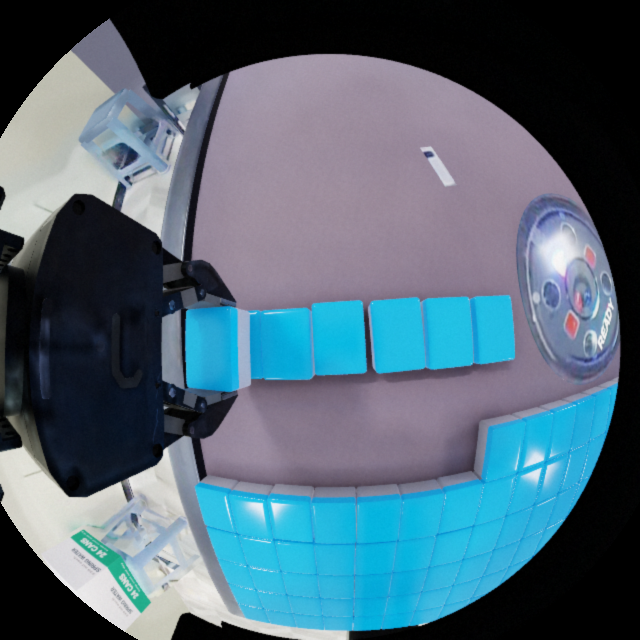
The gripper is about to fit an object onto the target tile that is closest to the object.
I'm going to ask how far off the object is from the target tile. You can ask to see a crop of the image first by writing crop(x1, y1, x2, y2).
crop(160, 270, 310, 420)
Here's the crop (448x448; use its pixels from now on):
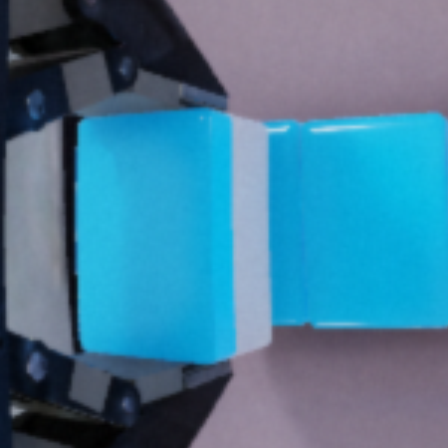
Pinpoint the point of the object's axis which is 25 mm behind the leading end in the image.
(142, 235)
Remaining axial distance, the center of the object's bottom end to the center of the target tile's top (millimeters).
13 mm
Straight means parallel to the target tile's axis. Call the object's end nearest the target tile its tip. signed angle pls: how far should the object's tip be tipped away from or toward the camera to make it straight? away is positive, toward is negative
+4°
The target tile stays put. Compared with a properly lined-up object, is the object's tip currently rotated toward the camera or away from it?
The tip is rotated 4° toward the camera.
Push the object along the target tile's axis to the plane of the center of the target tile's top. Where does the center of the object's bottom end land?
(226, 233)
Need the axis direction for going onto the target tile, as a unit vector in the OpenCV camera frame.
[0.12, 0.08, 0.99]
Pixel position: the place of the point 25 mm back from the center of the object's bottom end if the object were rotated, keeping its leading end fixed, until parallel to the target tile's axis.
(149, 237)
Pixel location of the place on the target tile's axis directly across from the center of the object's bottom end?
(210, 225)
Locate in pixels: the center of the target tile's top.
(233, 224)
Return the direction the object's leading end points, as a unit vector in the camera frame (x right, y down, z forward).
[0.19, 0.09, 0.98]
